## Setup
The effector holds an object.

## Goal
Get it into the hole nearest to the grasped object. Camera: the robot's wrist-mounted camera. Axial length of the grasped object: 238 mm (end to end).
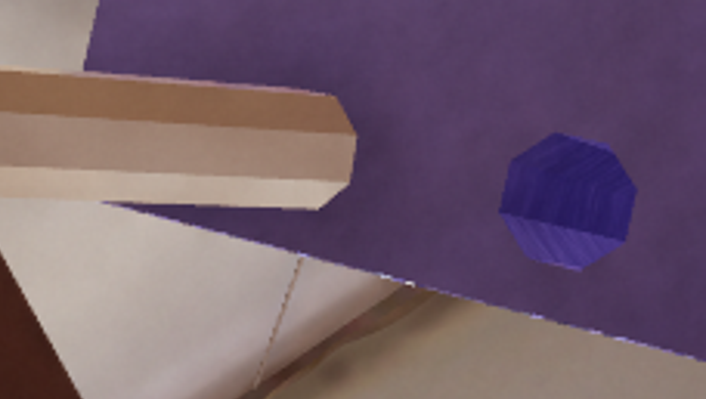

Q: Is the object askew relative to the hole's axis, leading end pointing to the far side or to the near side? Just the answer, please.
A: near side

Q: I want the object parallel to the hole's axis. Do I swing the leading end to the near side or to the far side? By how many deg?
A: far side, 16 degrees

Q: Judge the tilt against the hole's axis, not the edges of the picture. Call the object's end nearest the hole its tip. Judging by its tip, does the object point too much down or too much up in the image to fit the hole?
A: up

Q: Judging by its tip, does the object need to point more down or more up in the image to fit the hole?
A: down

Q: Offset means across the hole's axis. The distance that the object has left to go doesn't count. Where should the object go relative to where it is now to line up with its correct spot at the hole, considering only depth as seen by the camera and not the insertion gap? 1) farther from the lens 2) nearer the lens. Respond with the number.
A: 2

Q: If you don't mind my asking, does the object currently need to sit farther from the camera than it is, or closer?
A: closer
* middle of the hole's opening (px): (567, 200)
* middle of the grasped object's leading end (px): (308, 148)
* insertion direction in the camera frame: [0.50, 0.17, 0.85]

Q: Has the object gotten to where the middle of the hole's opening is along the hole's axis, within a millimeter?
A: no
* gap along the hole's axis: 27.6 mm
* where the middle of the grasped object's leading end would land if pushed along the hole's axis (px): (464, 187)
